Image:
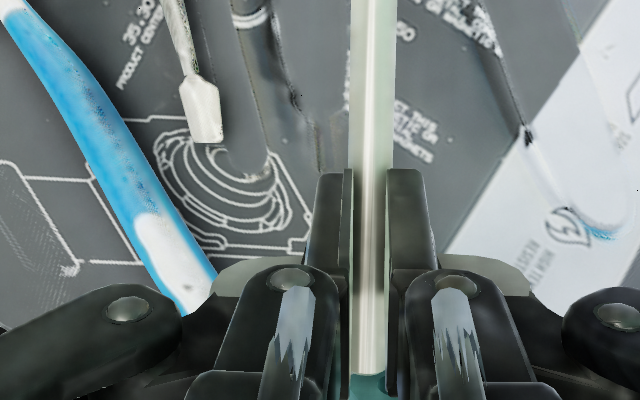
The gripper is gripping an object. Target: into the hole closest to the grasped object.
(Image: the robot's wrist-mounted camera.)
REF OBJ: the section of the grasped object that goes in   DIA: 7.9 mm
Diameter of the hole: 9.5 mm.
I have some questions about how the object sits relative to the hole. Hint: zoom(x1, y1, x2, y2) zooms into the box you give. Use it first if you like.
zoom(250, 190, 460, 400)
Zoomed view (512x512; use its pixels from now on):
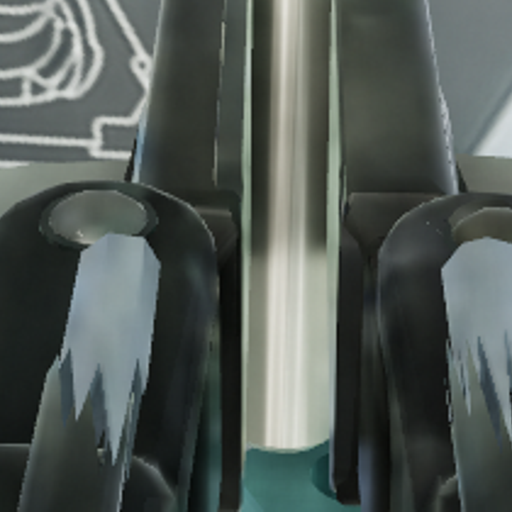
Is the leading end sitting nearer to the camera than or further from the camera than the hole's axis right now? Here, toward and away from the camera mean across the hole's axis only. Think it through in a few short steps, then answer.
Leading end at x=281, y=437, hole at x=371, y=476
Gap along the axis ≈ 4.0 mm
Pushed straight in, it lands at x=280, y=484
Its miss has a component of 12.3 px nearer to the camera
Scale that way ≈ 6.42 px/mm
Offset = 12.3 / 6.42 = 1.9 mm
Answer: nearer
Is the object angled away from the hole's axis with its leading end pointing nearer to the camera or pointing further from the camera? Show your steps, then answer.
Leading end at x=281, y=437
20 mm back along its center line: x=287, y=180
If it were straight, that would be at x=287, y=188
The difference has a component of 8.7 px further from the camera
At about 4.54 px/mm, that's 8.7 / 4.54 = 1.9 mm
Its back end leans asin(1.9 / 20) = 5° that way, so its leading end points nearer to the camera
Answer: nearer
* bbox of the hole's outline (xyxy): [309, 447, 433, 508]
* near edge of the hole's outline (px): x=371, y=508
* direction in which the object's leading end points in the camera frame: [-0.01, 0.99, 0.15]
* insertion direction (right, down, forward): [0.00, 0.97, 0.25]
